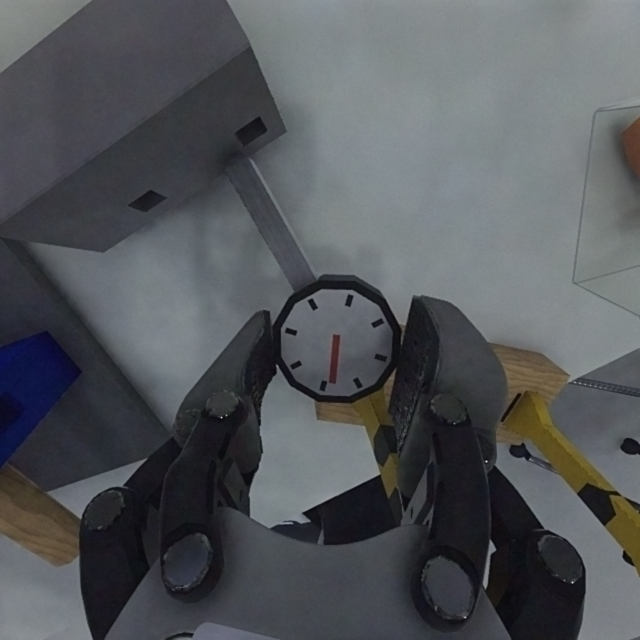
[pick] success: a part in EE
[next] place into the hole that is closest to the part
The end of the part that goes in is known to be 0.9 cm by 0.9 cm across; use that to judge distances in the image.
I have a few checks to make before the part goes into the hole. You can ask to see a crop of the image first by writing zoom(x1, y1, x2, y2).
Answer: zoom(130, 90, 320, 280)
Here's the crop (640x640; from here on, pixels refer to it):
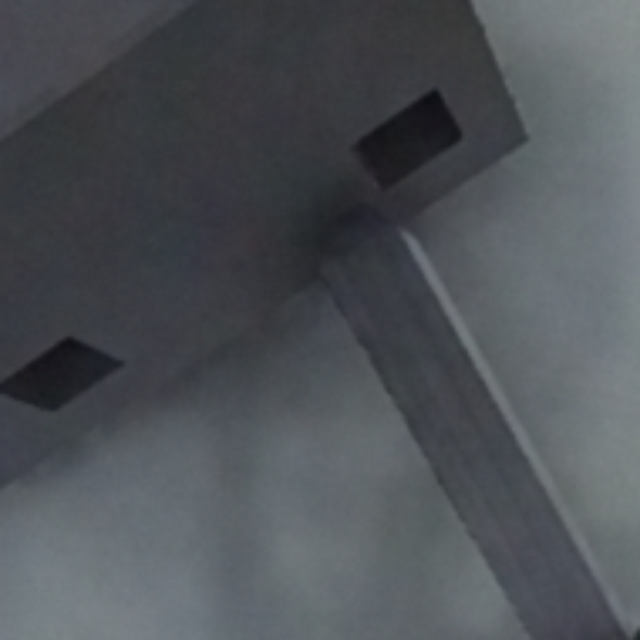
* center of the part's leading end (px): x=348, y=220
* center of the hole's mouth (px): x=408, y=142
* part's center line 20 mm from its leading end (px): x=452, y=402
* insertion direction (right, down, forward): [-0.49, -0.87, -0.02]
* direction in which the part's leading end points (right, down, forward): [-0.49, -0.86, -0.16]

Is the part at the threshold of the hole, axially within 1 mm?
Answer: yes
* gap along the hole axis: 0.5 mm
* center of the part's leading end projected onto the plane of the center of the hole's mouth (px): x=346, y=215

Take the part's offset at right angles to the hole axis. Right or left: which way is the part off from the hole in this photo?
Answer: It's off to the left.

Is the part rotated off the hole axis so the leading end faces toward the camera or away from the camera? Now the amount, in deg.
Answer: toward, 8 deg

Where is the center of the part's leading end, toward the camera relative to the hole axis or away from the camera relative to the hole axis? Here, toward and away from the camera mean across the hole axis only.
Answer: away

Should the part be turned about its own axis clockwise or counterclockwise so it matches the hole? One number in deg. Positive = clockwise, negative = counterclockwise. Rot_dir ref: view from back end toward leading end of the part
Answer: 3
